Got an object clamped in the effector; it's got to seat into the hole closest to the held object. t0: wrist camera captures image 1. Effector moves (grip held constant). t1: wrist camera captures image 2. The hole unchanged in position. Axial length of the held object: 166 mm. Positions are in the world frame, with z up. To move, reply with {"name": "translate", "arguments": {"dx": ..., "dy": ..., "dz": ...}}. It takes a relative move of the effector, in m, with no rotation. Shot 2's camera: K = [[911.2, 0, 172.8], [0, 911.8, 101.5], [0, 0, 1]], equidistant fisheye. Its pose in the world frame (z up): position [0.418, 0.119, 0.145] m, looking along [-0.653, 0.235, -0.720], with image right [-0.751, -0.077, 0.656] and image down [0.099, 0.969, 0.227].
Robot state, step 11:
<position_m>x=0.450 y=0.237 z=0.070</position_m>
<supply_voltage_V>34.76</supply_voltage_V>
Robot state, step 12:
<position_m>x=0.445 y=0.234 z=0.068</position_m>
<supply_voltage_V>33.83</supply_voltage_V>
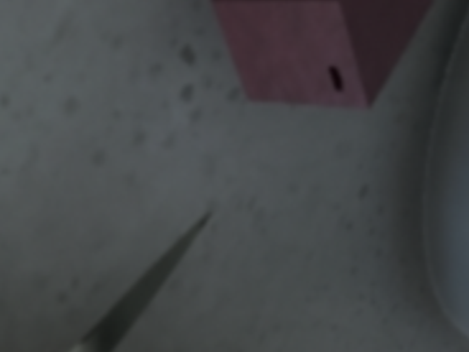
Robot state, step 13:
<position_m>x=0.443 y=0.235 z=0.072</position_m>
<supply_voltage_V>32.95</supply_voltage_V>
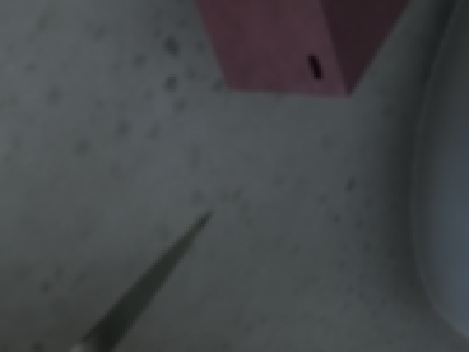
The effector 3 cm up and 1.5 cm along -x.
{"name": "translate", "arguments": {"dx": -0.015, "dy": 0.000, "dz": 0.030}}

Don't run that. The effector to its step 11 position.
{"name": "translate", "arguments": {"dx": 0.007, "dy": 0.002, "dz": -0.002}}

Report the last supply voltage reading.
32.95 V

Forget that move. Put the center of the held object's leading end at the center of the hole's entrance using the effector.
{"name": "translate", "arguments": {"dx": -0.027, "dy": -0.019, "dz": -0.005}}
